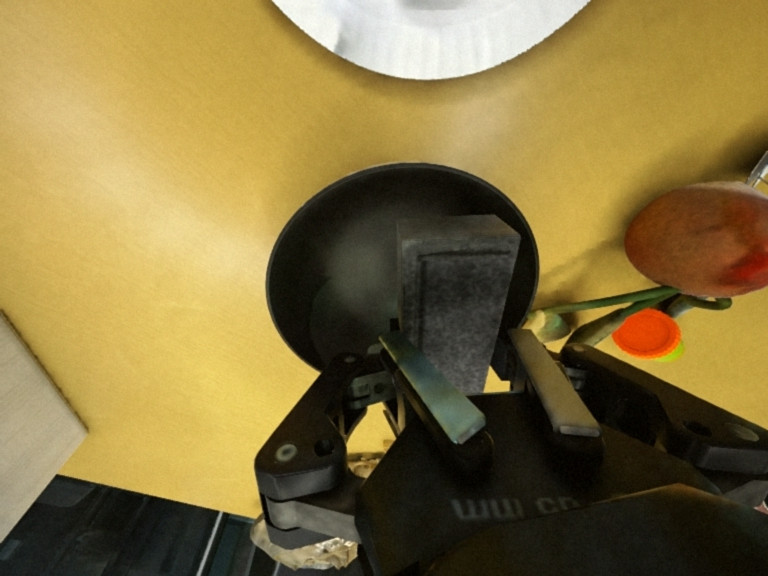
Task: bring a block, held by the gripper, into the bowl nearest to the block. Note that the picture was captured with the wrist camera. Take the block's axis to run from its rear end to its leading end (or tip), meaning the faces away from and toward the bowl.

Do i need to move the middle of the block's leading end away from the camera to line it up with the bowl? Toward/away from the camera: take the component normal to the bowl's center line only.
No
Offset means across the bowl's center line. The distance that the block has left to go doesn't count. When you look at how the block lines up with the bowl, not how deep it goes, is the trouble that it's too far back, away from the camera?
Yes
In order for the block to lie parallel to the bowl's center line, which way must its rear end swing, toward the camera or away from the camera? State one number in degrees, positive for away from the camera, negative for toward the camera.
+2.8
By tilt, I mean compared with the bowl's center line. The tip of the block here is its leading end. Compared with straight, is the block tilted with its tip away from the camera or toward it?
It's tilted with its tip away from the camera.
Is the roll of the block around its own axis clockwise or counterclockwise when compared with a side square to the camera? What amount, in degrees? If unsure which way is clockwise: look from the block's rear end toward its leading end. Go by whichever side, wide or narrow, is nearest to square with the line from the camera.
17.7 degrees clockwise
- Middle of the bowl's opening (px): [403, 307]
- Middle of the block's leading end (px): [437, 314]
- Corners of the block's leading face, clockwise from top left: [396, 218], [494, 213], [464, 380], [398, 383]
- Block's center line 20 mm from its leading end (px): [444, 336]
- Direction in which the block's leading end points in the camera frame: [-0.03, -0.52, 0.85]
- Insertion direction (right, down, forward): [-0.05, -0.56, 0.83]
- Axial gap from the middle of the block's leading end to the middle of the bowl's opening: 7 mm
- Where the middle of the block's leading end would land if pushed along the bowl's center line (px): [435, 308]
